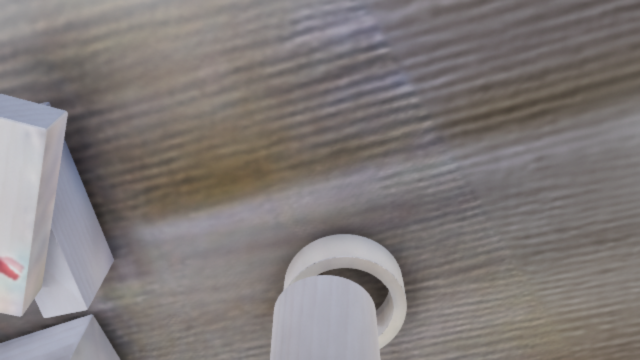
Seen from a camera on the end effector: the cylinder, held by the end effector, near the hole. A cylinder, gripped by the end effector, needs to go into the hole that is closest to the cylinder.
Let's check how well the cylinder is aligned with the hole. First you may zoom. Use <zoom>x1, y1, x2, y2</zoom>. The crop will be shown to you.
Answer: <zoom>180, 120, 420, 360</zoom>
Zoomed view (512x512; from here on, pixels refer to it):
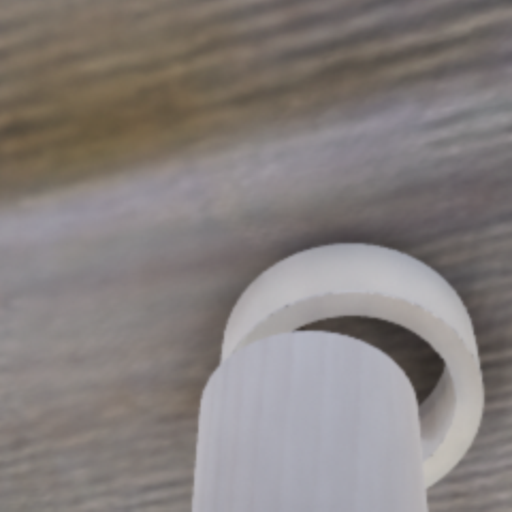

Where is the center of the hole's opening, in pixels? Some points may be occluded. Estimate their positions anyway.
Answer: (350, 404)

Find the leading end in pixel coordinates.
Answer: (308, 414)

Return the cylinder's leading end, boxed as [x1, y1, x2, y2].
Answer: [200, 330, 416, 490]

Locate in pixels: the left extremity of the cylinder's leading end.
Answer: (200, 416)

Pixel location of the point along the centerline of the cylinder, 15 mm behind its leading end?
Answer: (309, 494)

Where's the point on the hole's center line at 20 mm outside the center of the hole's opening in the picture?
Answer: (354, 486)

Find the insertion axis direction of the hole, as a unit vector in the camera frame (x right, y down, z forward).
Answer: [0.01, -0.43, 0.90]

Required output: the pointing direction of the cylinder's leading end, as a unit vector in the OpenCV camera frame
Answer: [0.00, -0.54, 0.84]

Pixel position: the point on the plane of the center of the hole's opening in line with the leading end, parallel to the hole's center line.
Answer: (309, 328)

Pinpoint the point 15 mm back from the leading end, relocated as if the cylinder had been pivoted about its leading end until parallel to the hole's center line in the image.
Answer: (308, 483)

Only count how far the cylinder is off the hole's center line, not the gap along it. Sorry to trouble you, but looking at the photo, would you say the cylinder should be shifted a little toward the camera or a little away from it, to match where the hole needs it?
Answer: away

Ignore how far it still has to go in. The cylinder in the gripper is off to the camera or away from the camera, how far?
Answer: To the camera, 14 mm.

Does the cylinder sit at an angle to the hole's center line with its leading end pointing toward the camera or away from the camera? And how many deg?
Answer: Toward, 7.3°
